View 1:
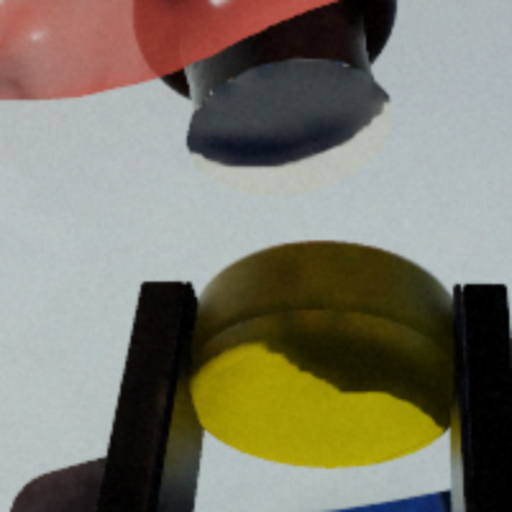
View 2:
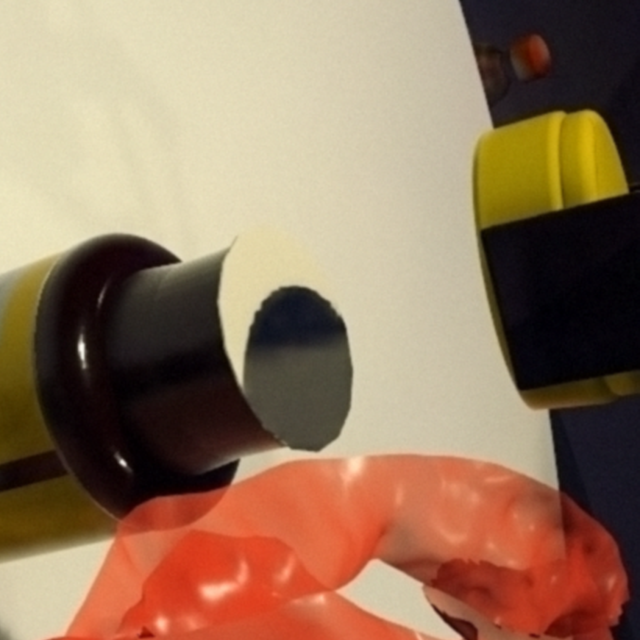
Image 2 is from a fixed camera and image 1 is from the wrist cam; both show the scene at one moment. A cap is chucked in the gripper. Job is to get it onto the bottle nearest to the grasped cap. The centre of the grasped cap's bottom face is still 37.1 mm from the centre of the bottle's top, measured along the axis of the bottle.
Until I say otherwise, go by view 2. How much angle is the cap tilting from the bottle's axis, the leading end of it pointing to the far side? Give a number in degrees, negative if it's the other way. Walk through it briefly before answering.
If it were straight, the cap would be seen about 67° from end-on
It's seen about 79° from end-on
Its back end leans 79 - 67 = 12° to the far side, so its leading end points to the near side
Final answer: -12
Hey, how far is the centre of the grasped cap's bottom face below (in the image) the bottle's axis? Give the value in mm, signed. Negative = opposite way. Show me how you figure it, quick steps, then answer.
Leading end at (511, 270), bottle at (289, 337)
Gap along the axis ≈ 37.1 mm
Pushed straight on, it lands at (290, 335)
Its miss has a component of 1.7 px toward the top of the picture
Scale that way ≈ 6.5 px/mm
Offset = 1.7 / 6.5 = 0.3 mm
Final answer: -0.3
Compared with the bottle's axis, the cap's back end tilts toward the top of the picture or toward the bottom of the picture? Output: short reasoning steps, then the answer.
Leading end at (511, 270)
10 mm back along its center line: (585, 256)
If it were straight, that would be at (579, 251)
The difference has a component of 7.0 px toward the bottom of the picture
At about 7.32 px/mm, that's 7.0 / 7.32 = 1.0 mm
Its back end leans asin(1.0 / 10) = 6° that way, so its leading end points toward the top of the picture
Final answer: Down
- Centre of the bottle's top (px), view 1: (291, 133)
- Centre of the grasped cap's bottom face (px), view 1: (327, 321)
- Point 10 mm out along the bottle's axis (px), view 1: (301, 179)
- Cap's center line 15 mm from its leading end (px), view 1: (323, 409)
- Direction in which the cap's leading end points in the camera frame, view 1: [0.01, -0.77, 0.64]
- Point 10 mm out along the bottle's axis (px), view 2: (345, 321)
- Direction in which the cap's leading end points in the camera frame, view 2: [-0.88, 0.16, 0.45]
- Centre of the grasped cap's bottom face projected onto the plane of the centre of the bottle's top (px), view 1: (289, 135)
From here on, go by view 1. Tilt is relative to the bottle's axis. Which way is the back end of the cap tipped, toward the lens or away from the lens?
Toward the lens
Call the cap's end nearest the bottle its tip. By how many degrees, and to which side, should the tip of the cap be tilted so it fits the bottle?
12° to the left
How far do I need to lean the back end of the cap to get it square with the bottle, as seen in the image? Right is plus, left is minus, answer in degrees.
12°
